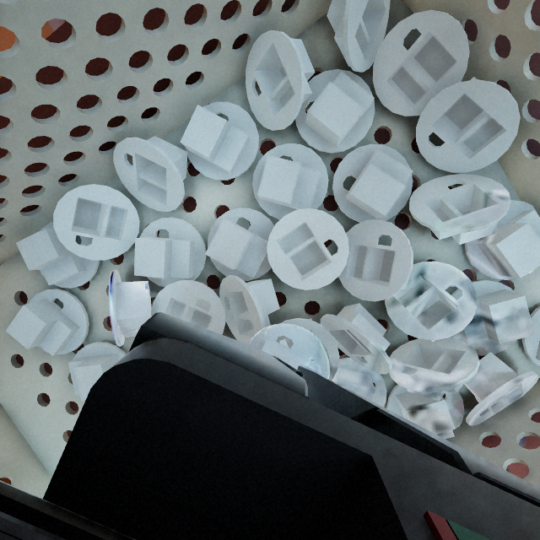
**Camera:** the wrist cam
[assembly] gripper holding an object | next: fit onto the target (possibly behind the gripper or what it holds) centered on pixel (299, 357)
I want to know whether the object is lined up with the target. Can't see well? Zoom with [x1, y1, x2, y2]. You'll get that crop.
[200, 250, 400, 450]
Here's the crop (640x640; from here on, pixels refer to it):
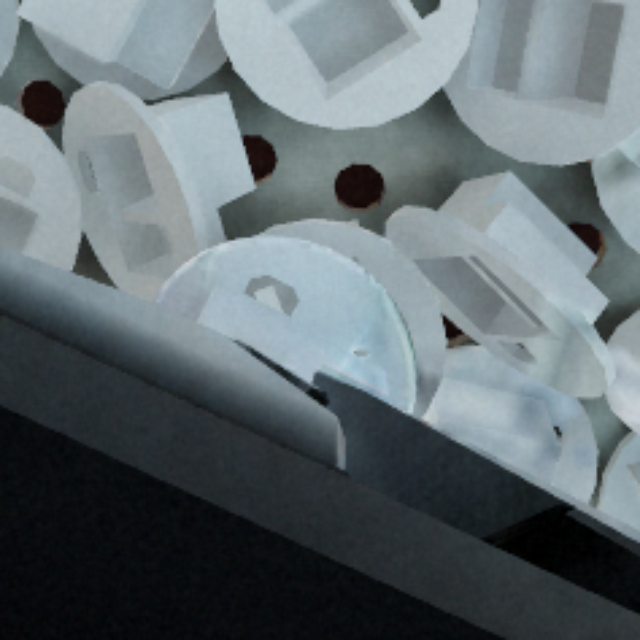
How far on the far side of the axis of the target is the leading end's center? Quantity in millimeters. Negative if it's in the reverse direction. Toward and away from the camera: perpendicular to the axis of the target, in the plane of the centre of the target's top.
-2.1
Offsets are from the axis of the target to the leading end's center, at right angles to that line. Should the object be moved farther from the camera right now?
Yes
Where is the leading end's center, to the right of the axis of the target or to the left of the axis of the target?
left
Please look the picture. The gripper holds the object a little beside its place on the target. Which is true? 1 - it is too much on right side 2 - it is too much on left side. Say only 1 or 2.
2
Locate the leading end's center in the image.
(275,363)
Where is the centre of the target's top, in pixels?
(318,345)
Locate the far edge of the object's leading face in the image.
(268,487)
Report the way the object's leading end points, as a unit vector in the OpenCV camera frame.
[0.12, -0.18, 0.98]
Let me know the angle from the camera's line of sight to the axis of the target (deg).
22
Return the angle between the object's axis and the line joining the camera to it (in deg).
27
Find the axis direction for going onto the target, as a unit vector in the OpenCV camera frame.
[0.10, -0.11, 0.99]
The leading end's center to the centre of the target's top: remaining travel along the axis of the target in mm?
12.1 mm
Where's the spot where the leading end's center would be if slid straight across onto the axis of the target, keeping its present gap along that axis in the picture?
(318,384)
